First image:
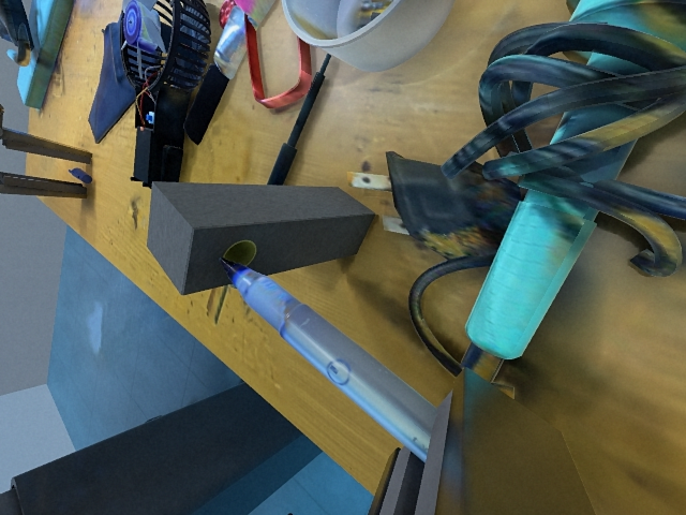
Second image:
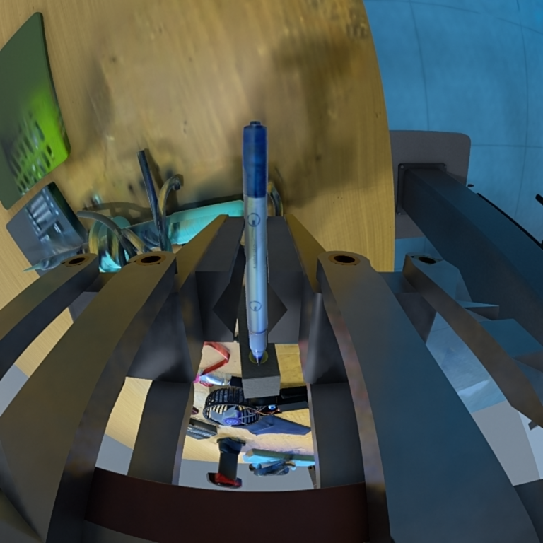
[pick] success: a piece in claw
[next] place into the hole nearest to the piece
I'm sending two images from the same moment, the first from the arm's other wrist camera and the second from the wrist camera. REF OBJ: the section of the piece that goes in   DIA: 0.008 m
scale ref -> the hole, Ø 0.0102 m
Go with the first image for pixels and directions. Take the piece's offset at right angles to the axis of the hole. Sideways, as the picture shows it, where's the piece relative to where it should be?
Too far left
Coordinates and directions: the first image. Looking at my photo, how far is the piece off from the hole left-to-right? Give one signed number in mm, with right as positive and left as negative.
-4.6 mm
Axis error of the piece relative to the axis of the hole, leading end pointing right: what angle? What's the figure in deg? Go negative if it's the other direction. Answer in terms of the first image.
-7
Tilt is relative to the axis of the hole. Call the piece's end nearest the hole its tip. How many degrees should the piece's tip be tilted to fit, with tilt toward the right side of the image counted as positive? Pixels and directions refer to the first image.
7°
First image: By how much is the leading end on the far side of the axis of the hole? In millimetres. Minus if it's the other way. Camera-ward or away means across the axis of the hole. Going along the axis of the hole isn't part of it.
-4.7
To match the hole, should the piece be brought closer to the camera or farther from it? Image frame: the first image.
Farther
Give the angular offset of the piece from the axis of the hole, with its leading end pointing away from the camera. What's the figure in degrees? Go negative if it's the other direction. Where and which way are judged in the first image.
-8
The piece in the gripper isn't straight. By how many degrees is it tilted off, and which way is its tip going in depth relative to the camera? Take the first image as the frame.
8°, tip toward the camera
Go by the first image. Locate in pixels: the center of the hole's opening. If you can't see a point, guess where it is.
[239, 255]
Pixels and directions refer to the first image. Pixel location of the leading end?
[219, 258]
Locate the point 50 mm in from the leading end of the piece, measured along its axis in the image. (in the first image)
[362, 377]
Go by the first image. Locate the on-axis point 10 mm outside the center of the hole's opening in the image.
[258, 276]
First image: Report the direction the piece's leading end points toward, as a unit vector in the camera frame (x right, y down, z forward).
[-0.78, -0.55, 0.31]
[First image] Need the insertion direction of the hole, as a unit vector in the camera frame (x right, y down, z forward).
[-0.68, -0.57, 0.46]
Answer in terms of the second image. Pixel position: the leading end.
[258, 365]
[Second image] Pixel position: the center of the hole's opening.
[258, 356]
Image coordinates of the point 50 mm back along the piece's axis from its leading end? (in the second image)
[256, 292]
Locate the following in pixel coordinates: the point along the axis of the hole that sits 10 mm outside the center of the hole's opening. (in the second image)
[258, 346]
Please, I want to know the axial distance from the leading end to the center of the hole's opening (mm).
0.1 mm
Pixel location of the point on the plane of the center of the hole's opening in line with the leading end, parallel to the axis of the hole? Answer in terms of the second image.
[258, 365]
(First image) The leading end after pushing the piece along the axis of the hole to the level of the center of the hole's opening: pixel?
[219, 257]
